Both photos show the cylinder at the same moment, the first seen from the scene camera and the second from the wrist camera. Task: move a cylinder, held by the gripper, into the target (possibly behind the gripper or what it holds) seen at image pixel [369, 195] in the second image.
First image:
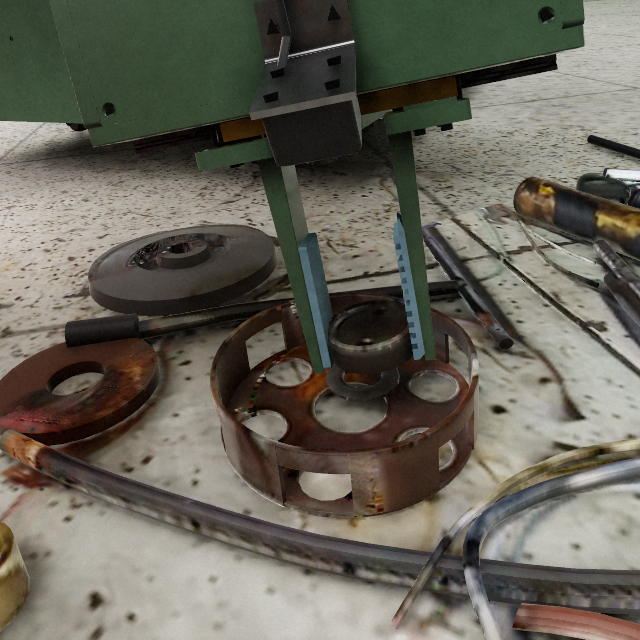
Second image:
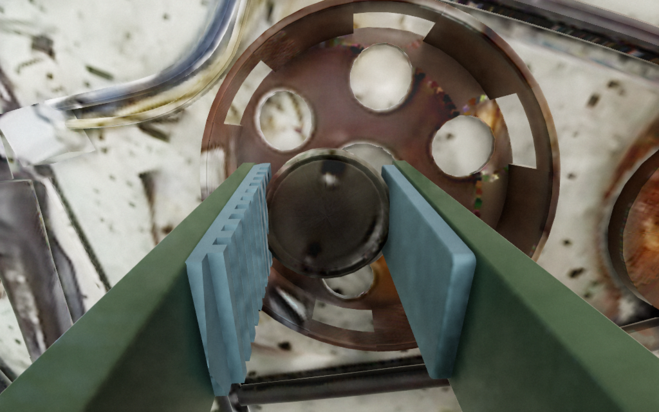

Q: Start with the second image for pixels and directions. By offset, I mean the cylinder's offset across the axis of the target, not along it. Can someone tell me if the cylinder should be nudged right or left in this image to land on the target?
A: It should be nudged right.

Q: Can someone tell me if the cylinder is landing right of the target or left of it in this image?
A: It's landing left of it.

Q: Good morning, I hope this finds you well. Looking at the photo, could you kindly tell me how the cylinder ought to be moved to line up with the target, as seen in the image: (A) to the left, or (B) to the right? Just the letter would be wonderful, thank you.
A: B

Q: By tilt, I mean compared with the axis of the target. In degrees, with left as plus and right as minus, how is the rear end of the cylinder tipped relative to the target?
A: -7.7°

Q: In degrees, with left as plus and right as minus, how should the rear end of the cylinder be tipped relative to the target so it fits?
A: +7.7°

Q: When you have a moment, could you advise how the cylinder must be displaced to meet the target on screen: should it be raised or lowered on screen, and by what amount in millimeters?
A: Raised, 2.9 mm
